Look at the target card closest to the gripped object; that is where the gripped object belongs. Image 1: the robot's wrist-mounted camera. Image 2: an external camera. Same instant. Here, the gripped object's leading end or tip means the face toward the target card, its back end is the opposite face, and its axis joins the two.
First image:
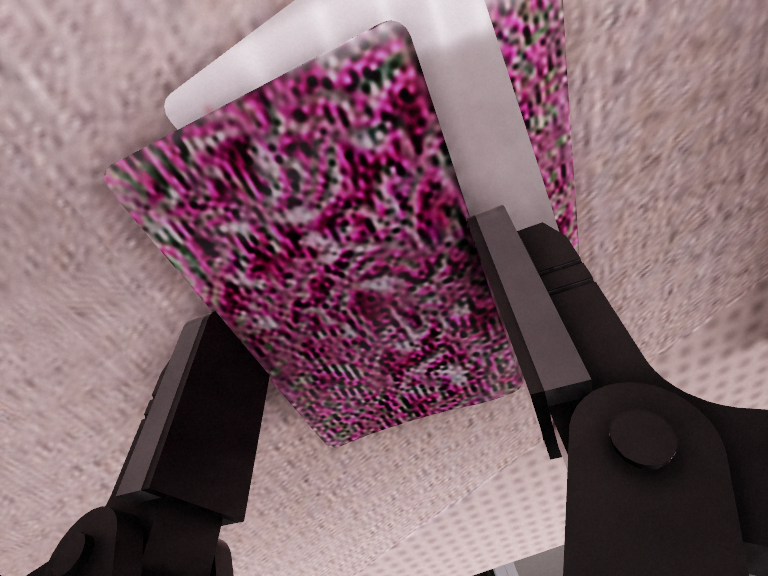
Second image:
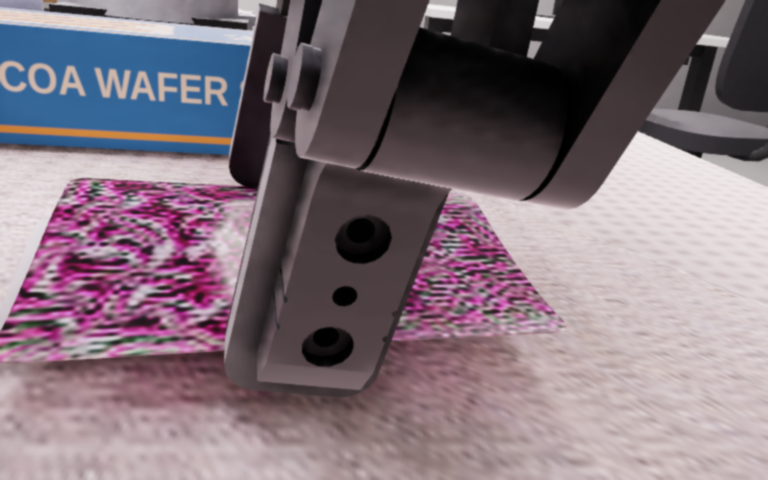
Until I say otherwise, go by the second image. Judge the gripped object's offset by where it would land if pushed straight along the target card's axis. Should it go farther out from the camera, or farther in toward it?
Farther out from the camera, 18.3 mm.
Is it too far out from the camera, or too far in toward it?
Too far in toward the camera, 18.3 mm.
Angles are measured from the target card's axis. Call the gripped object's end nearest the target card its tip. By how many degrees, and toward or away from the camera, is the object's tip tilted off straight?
8 degrees, away from the camera.
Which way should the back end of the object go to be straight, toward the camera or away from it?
Away from the camera, by 8°.
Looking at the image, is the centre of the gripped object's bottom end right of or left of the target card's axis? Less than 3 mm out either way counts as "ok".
right
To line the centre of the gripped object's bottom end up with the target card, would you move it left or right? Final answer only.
left
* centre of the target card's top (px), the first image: (413, 217)
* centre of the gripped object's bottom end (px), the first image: (356, 299)
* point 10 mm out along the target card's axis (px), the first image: (424, 236)
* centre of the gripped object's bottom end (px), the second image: (290, 257)
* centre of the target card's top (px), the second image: (244, 257)
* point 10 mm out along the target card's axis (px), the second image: (245, 213)
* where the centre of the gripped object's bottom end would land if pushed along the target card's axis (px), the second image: (288, 296)
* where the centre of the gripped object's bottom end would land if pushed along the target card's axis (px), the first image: (353, 279)
